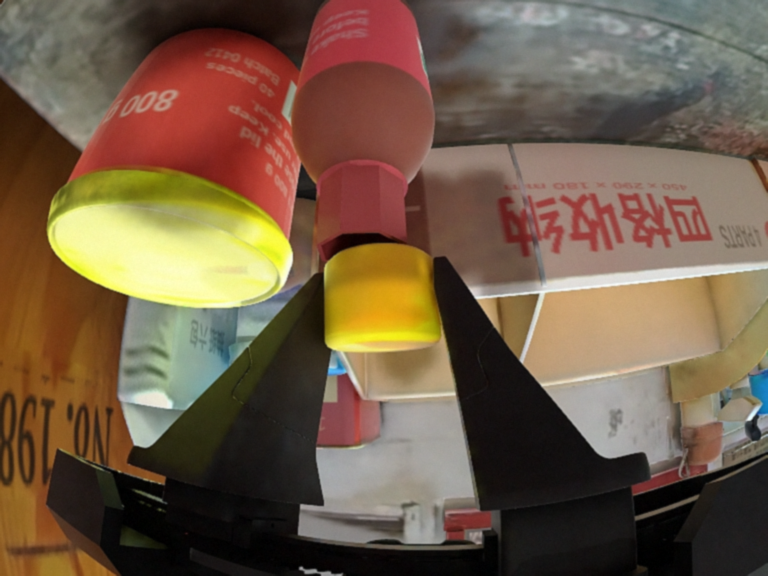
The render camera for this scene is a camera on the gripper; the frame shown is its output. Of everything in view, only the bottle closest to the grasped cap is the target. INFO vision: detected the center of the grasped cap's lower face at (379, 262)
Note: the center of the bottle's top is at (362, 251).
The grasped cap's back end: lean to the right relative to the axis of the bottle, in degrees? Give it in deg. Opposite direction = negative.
1

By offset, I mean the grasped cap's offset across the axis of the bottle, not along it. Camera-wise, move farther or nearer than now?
Nearer

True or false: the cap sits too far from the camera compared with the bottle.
True

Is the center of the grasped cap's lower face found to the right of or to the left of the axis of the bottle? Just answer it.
Right

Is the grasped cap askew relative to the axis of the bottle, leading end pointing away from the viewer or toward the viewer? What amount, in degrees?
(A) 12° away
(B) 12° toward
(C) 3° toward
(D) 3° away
C

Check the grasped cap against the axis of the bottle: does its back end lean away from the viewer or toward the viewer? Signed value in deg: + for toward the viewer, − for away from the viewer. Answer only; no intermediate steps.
-3
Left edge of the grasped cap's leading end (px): (326, 264)
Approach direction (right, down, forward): [-0.03, -0.94, 0.34]
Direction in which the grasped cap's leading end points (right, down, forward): [-0.05, -0.96, 0.28]
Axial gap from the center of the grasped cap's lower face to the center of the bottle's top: 2.4 mm
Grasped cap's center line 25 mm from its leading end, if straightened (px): (381, 341)
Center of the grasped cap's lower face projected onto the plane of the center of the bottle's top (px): (379, 255)
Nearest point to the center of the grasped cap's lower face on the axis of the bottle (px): (362, 259)
